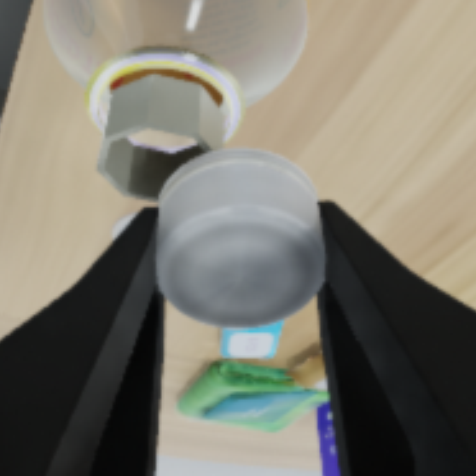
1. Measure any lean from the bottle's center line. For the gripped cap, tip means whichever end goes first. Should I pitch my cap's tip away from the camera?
No.
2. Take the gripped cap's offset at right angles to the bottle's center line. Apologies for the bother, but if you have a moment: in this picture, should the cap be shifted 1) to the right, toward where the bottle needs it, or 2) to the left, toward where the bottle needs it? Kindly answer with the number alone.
2
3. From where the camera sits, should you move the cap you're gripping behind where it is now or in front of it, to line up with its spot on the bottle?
In front
